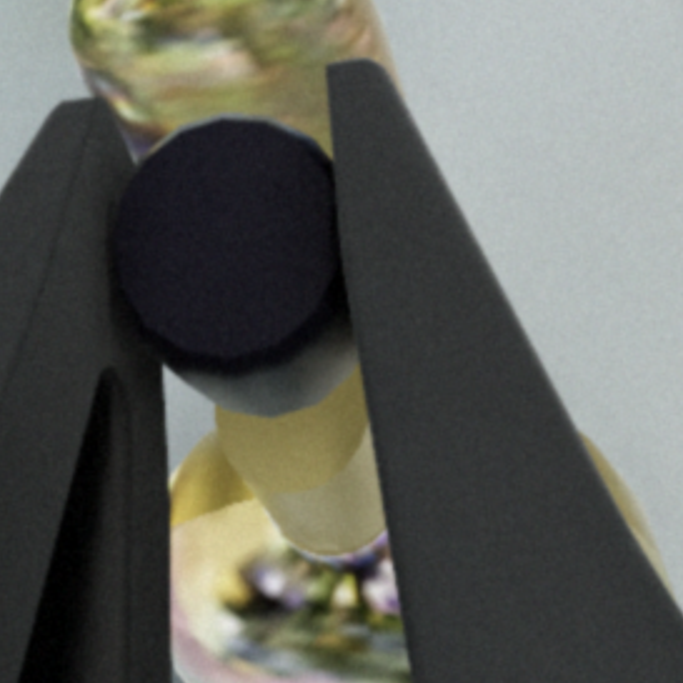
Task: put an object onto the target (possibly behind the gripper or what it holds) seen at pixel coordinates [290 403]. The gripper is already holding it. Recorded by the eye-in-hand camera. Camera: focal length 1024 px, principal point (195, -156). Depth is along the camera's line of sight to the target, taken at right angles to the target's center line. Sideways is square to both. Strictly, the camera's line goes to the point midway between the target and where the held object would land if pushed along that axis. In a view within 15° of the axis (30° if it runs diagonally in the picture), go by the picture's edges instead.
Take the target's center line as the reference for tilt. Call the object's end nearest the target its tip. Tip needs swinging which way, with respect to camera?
Toward the camera.

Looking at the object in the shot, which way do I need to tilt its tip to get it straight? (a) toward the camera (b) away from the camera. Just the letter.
a

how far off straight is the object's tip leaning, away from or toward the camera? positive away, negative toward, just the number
+16°

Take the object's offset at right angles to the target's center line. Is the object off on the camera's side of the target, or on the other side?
the other side

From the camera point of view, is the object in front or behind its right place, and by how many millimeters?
Behind, 1.9 mm

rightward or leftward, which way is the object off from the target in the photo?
rightward

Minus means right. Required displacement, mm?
2.4 mm

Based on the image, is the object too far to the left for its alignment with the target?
No
